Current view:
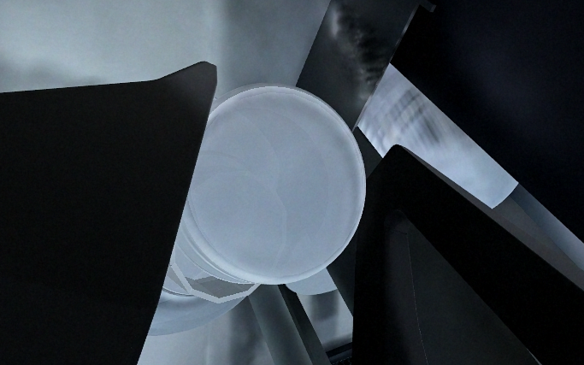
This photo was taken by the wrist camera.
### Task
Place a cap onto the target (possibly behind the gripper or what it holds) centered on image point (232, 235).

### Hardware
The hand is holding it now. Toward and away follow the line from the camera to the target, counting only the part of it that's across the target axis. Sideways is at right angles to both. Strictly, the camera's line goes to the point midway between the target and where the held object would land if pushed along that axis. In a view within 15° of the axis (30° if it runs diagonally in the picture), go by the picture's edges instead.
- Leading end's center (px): (255,186)
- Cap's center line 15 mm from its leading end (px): (277,181)
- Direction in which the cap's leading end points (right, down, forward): [-0.40, 0.24, 0.89]
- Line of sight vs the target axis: 29°
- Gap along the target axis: 23.0 mm
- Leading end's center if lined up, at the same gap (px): (275,254)
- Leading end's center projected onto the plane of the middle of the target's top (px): (214,176)

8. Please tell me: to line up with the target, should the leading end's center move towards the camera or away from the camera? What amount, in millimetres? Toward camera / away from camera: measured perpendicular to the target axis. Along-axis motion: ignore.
11.7 mm away

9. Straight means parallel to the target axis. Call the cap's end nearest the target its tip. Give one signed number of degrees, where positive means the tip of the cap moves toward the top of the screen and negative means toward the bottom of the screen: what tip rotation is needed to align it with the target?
6

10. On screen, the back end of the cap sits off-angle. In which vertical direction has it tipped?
Up

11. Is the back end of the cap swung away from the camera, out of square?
No
